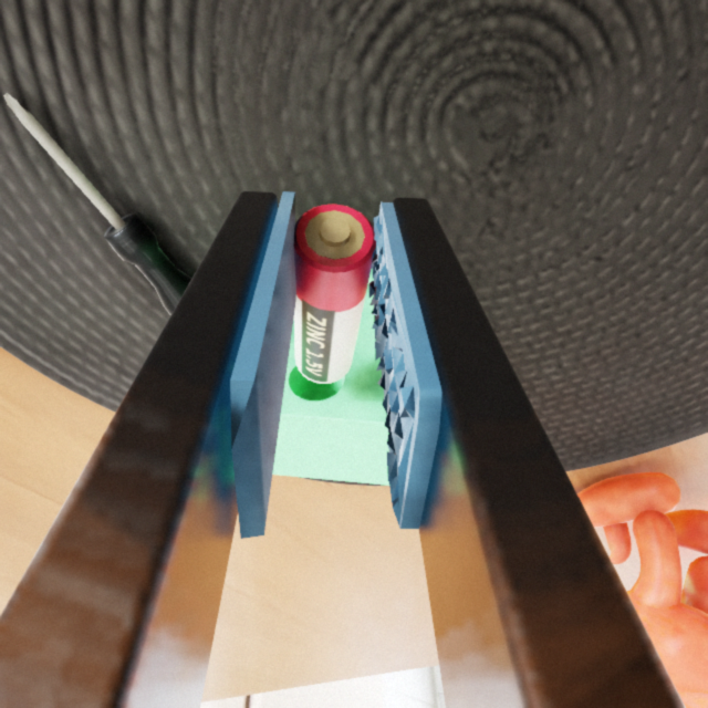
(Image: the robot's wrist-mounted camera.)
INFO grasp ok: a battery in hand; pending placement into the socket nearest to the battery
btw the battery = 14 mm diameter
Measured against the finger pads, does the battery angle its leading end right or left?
left

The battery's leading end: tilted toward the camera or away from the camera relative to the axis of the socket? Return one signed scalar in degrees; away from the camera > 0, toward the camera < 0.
+18

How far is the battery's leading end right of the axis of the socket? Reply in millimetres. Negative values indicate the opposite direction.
+2.3

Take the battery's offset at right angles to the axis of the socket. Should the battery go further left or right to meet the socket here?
left

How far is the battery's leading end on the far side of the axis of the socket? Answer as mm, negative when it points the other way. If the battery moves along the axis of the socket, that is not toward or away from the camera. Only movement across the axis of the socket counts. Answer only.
-2.7

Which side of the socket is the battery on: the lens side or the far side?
the lens side

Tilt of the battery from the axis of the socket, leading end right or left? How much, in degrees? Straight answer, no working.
4° left

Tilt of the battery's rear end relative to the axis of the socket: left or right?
right
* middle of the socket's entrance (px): (316, 378)
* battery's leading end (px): (323, 359)
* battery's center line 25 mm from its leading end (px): (328, 308)
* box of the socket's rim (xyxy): [288, 358, 344, 400]
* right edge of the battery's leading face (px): (351, 357)
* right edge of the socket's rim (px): (344, 375)
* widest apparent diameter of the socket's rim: 56 px
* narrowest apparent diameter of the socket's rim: 42 px
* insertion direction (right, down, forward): [0.02, 0.68, 0.73]
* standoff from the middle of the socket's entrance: 10.2 mm
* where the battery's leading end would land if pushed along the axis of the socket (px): (325, 385)
